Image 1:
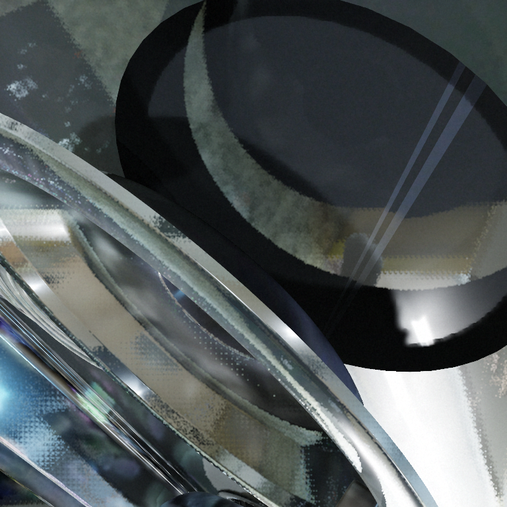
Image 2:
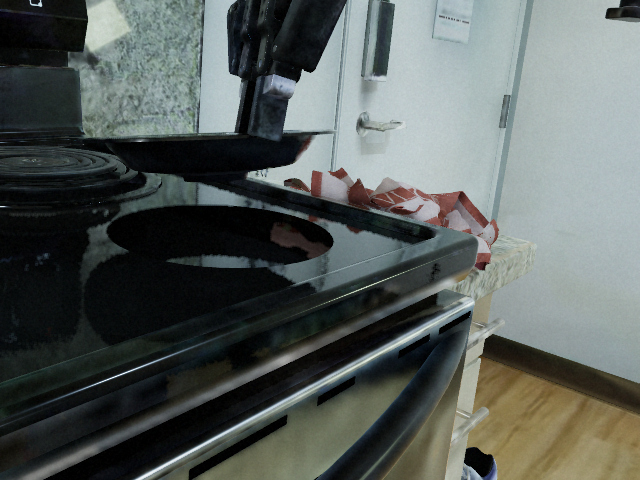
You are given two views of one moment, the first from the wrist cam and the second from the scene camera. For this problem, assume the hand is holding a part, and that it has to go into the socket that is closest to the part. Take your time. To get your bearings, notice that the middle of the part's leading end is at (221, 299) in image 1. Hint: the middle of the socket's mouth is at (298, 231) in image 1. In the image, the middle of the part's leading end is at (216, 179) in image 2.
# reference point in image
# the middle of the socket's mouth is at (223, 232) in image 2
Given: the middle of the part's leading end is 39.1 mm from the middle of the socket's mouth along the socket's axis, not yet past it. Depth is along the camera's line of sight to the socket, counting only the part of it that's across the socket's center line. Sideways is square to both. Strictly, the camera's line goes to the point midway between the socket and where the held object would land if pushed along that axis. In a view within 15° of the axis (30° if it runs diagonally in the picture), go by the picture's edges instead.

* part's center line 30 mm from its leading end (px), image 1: (163, 364)
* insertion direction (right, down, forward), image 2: [-0.09, 0.96, 0.27]
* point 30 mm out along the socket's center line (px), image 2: (224, 194)
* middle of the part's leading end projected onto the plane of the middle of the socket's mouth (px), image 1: (271, 228)

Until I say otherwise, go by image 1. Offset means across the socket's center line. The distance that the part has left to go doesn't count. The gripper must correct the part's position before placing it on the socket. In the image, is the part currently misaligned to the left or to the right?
To the left

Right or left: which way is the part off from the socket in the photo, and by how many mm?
Left, 9.1 mm
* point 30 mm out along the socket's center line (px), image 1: (261, 285)

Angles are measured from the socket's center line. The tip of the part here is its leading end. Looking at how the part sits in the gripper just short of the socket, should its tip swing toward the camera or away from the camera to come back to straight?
Its tip should swing 7° away from the camera.

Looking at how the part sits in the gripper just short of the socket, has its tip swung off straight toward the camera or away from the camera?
Its tip has swung 7° toward the camera.
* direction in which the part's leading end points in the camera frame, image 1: [0.59, -0.66, 0.46]

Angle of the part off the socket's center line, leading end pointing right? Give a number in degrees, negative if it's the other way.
6

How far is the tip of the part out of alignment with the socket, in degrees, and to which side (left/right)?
6 degrees, right
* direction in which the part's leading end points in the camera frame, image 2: [0.03, 0.98, 0.18]
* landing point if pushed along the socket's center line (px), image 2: (213, 228)

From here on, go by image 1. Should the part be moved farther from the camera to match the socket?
No
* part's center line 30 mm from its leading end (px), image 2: (213, 139)

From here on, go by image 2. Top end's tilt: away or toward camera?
away

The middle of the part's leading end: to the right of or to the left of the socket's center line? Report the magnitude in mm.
left, 7.2 mm

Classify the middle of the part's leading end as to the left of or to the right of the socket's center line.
left
